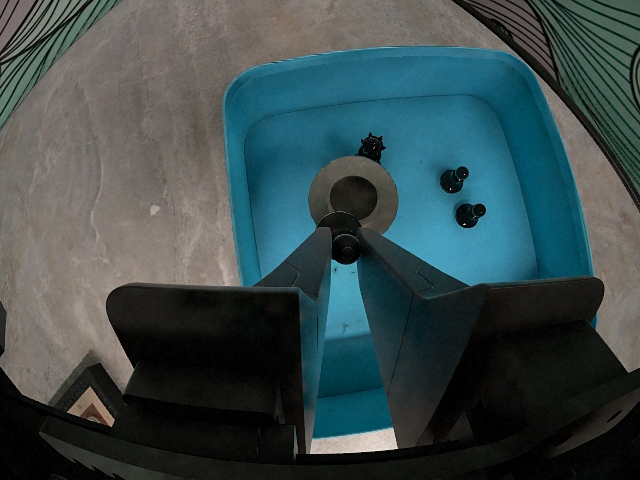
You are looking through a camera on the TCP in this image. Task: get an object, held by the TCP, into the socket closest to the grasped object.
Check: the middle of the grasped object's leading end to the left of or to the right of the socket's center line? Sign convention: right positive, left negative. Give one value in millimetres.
-5.8
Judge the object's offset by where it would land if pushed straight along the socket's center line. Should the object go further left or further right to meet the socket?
right
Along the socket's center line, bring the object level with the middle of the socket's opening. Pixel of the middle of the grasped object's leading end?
[338, 232]
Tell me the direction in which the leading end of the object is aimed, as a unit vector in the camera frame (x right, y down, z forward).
[-0.03, -0.19, 0.98]
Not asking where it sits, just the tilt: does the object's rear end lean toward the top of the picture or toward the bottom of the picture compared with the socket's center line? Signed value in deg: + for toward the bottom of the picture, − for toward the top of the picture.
-4
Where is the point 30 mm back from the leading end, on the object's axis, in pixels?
[346, 250]
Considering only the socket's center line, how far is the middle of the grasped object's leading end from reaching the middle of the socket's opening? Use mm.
Hard to tell when looking along the axis: probably 0 to 13 mm. A side view would help.
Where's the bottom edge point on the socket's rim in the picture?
[352, 227]
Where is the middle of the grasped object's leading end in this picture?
[338, 234]
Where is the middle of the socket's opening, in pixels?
[353, 201]
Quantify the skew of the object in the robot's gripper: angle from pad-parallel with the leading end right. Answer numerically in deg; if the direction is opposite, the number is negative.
-1
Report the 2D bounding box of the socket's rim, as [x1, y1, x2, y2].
[327, 175, 379, 226]
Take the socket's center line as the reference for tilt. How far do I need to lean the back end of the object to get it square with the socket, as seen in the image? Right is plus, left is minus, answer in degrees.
-9°
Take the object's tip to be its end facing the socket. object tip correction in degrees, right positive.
9
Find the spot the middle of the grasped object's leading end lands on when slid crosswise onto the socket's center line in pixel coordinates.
[353, 202]
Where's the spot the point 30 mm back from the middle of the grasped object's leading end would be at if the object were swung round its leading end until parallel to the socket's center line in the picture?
[332, 257]
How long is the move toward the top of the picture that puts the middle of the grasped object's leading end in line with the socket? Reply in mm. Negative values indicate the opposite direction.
+13.3
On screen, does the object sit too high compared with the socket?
No
